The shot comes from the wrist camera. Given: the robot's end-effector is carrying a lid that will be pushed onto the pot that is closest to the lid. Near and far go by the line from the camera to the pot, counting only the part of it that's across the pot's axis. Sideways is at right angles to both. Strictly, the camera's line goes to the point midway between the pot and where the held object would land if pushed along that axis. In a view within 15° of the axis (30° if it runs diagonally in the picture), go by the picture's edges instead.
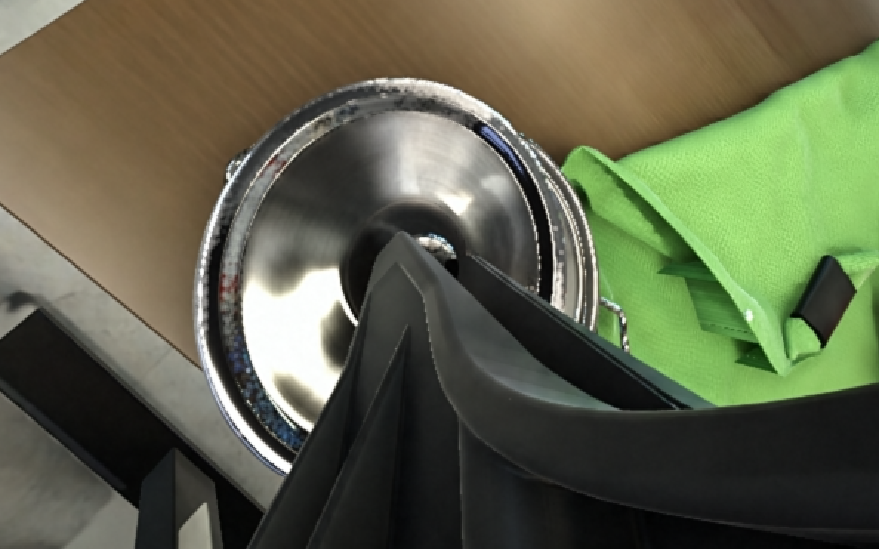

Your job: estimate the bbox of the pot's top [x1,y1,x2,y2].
[289, 114, 599, 489]
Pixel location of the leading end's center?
[407, 267]
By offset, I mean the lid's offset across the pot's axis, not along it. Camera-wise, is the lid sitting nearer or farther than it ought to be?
nearer
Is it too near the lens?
Yes
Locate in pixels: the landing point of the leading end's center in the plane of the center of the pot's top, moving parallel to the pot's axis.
[393, 263]
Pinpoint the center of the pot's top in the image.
[466, 285]
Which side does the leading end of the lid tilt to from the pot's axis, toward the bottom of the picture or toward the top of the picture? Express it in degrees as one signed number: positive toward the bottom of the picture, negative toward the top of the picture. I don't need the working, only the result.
0
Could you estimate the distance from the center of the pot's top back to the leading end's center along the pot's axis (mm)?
10.2 mm
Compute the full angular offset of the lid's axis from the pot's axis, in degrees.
0°
